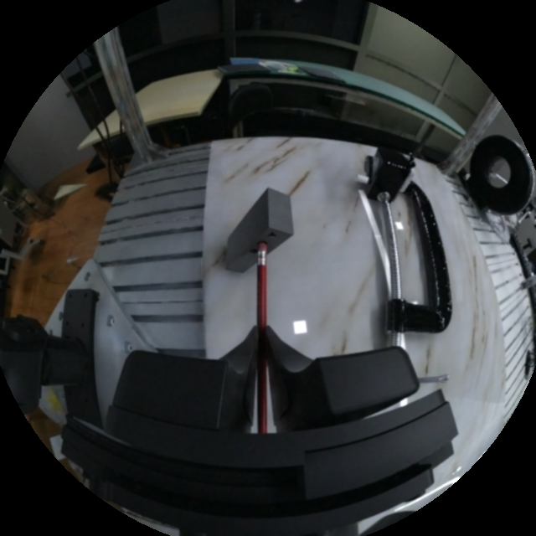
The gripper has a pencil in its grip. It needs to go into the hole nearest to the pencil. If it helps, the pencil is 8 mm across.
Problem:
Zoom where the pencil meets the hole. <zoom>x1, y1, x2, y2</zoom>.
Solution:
<zoom>220, 210, 320, 310</zoom>
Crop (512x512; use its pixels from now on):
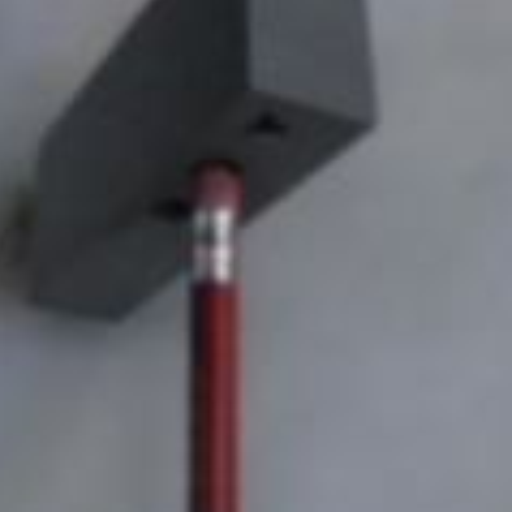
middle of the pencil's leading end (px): (214, 176)
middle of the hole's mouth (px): (215, 171)
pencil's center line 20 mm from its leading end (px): (213, 291)
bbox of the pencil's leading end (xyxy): [192, 166, 236, 185]
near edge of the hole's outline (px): (215, 157)
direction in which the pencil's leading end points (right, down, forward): [-0.01, -0.94, 0.33]
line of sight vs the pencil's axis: 64°
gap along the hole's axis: 1 mm
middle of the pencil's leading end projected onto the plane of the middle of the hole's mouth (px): (214, 171)
